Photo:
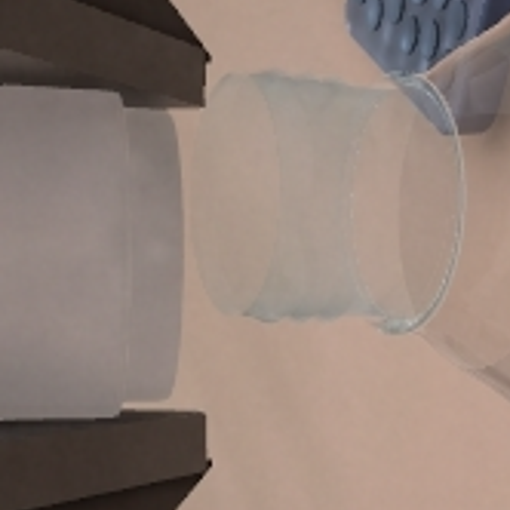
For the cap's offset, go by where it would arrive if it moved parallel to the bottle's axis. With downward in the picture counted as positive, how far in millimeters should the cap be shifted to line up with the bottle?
-6 mm
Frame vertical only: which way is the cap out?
Toward the bottom
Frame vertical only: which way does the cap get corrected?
Toward the top
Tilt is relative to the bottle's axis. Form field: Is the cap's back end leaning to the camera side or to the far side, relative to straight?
The back end leans 13° to the far side.
